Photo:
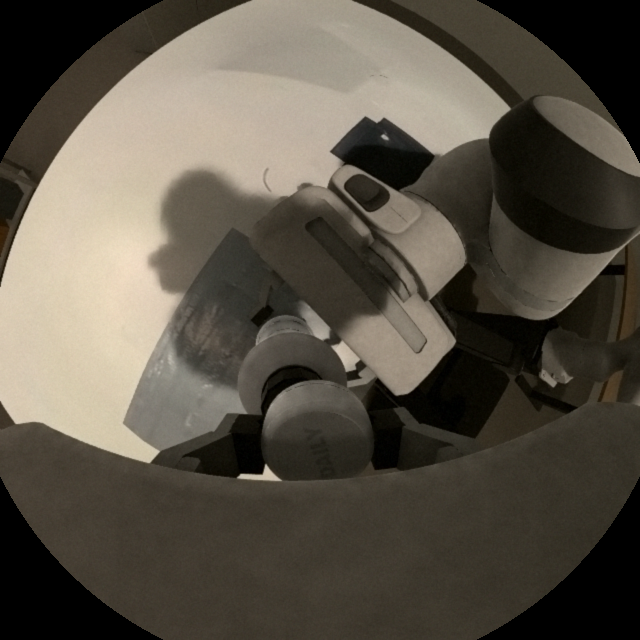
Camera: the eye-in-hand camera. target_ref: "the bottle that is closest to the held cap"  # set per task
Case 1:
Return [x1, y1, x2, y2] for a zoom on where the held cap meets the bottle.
[230, 310, 390, 470]
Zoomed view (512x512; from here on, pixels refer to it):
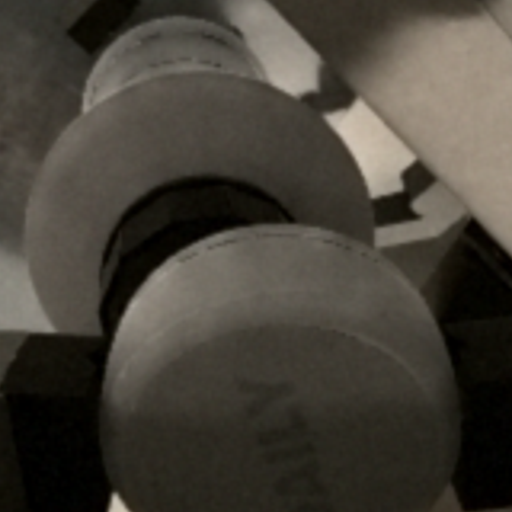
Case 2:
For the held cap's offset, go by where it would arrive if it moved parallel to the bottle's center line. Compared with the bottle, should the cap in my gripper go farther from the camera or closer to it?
It should go farther from the camera.
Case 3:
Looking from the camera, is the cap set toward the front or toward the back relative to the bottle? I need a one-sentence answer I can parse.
It is set toward the front.
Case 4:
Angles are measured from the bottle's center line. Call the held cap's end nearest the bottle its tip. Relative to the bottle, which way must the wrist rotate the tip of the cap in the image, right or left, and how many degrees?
Left, 7 degrees
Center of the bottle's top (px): (215, 323)
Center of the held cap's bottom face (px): (277, 373)
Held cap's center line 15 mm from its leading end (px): (281, 441)
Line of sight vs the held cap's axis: 30°
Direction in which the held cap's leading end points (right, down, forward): [-0.04, -0.09, 1.00]
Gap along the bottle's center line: 20.3 mm
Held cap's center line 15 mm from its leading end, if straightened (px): (299, 440)
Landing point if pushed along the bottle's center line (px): (256, 305)
